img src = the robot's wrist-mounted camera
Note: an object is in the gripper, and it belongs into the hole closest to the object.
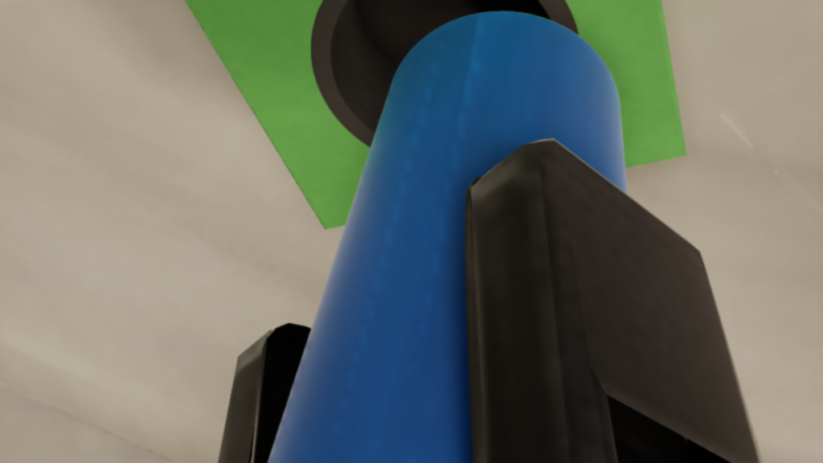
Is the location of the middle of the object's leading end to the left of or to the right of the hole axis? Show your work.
Leading end at x=501, y=114, hole at x=443, y=66
Gap along the axis ≈ 19.3 mm
Pushed straight in, it lands at x=504, y=36
Its miss has a component of 57.7 px to the right
Scale that way ≈ 6.68 px/mm
Offset = 57.7 / 6.68 = 8.6 mm
Answer: Right

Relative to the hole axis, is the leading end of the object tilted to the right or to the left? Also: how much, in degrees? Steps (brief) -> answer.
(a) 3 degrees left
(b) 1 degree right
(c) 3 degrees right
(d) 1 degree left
Leading end at x=501, y=114
30 mm back along its center line: x=481, y=280
If it were straight, that would be at x=496, y=290
The difference has a component of 15.8 px to the left
At about 9.92 px/mm, that's 15.8 / 9.92 = 1.6 mm
Its tail end leans asin(1.6 / 30) = 3° that way, so its leading end points to the right
Answer: c

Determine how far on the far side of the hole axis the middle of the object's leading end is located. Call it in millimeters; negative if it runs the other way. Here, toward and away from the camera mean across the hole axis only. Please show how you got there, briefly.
Leading end at x=501, y=114, hole at x=443, y=66
Gap along the axis ≈ 19.3 mm
Pushed straight in, it lands at x=504, y=36
Its miss has a component of 34.2 px nearer to the camera
Scale that way ≈ 5.83 px/mm
Offset = 34.2 / 5.83 = 5.9 mm
Answer: -5.9

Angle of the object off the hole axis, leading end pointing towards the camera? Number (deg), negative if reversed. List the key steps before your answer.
If it were straight, the object would be seen about 36° from end-on
It's seen about 33° from end-on
Its tail end leans 36 - 33 = 3° nearer to the camera, so its leading end points further from the camera
Answer: -3
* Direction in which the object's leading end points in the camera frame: [0.15, -0.67, 0.73]
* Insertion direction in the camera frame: [0.10, -0.70, 0.70]
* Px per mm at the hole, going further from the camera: 5.6
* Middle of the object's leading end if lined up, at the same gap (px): x=433, y=145
